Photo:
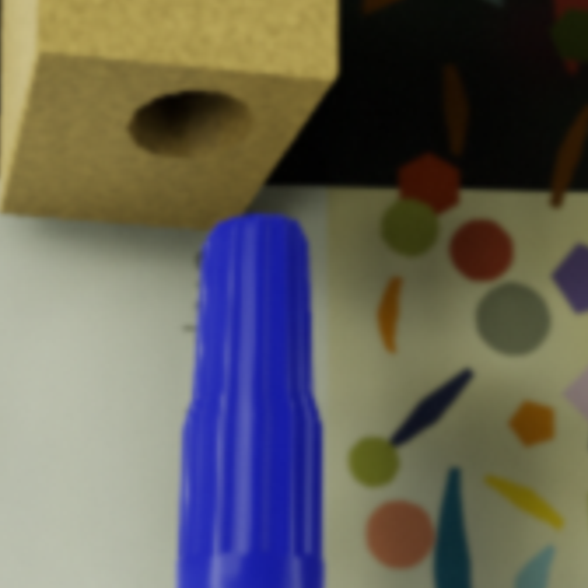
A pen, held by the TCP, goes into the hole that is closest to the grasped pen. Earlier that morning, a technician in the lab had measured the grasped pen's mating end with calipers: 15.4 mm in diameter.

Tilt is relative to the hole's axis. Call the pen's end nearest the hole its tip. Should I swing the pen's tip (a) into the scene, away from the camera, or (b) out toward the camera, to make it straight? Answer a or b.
a

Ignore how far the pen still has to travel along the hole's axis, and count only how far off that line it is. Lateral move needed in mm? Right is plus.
-9 mm

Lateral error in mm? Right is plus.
9 mm

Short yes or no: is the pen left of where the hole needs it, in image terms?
No
